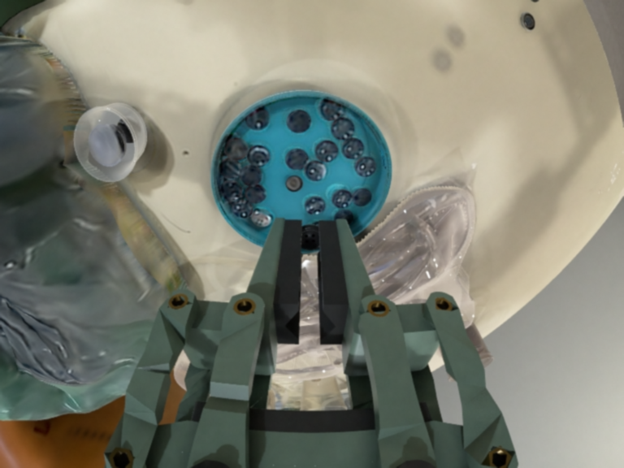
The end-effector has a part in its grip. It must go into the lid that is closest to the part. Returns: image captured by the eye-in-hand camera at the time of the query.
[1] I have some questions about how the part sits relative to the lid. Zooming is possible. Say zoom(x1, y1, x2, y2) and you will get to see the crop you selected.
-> zoom(130, 0, 460, 330)
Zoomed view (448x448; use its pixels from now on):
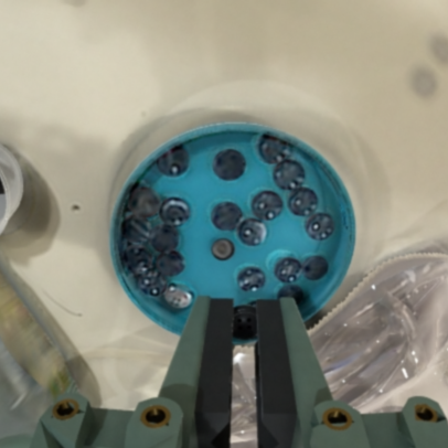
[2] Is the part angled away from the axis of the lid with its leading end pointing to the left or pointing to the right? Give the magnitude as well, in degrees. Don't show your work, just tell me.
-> 5.0° right
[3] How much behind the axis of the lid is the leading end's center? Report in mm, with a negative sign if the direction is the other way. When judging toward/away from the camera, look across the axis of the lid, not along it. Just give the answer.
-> +6.6
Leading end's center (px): [244, 319]
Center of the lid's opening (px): [235, 251]
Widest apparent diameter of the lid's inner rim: 239 px
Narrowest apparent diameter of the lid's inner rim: 211 px
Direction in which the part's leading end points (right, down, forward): [0.00, -0.56, 0.83]
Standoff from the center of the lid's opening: 35.4 mm
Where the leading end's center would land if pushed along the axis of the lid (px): [236, 265]
